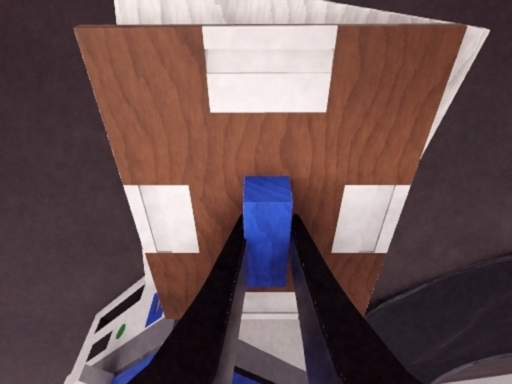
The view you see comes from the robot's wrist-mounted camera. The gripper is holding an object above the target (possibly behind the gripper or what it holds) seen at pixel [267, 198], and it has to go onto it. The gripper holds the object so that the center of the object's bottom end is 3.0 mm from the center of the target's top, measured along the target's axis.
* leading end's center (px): (265, 215)
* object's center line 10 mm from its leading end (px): (266, 232)
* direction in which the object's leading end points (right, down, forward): [0.00, -0.60, 0.80]
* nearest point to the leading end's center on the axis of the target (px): (267, 203)
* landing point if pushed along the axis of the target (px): (265, 210)
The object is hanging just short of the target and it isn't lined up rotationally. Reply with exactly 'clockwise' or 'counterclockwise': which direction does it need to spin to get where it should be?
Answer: clockwise
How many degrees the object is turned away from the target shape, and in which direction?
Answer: 8.5° counterclockwise
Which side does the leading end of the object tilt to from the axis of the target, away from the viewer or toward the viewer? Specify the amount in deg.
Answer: 1.0 degrees away
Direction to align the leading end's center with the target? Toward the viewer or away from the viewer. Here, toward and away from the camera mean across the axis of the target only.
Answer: toward
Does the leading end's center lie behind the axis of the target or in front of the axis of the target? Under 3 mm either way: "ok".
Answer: behind
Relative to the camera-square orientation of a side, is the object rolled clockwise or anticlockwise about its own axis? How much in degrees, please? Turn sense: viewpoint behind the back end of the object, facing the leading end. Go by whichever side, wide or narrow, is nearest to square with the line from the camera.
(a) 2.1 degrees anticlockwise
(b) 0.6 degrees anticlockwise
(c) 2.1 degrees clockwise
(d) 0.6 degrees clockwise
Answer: c
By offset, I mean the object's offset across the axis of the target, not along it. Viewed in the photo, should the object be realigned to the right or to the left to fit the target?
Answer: Right
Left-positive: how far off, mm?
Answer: 1.1 mm
